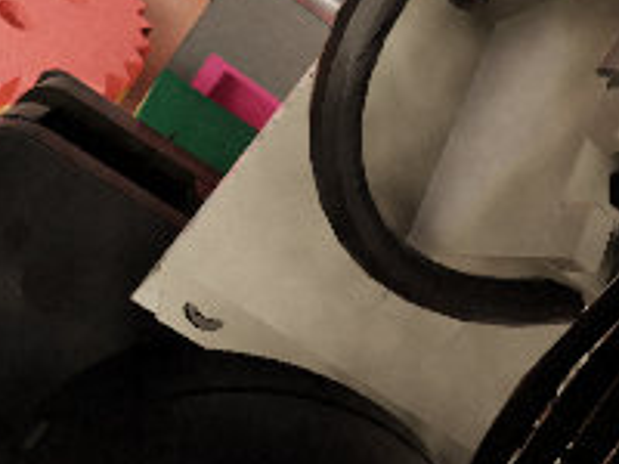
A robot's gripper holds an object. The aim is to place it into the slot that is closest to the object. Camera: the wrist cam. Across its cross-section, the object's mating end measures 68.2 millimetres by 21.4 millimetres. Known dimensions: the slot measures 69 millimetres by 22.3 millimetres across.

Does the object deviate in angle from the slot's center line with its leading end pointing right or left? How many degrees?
Left, 2.6°
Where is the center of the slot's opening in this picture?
(279, 141)
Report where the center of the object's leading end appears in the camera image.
(222, 134)
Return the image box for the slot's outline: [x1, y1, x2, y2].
[193, 69, 366, 209]
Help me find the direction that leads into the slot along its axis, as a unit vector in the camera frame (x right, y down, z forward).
[0.10, -0.30, 0.95]
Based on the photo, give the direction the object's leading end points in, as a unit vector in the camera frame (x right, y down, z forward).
[0.05, -0.31, 0.95]
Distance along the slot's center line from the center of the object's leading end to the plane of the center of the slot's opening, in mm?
Unclear from this far: probably 0 to 8 mm. A closer look would help.
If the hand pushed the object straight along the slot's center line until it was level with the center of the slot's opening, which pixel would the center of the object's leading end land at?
(222, 133)
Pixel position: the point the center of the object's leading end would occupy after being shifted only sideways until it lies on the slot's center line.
(279, 143)
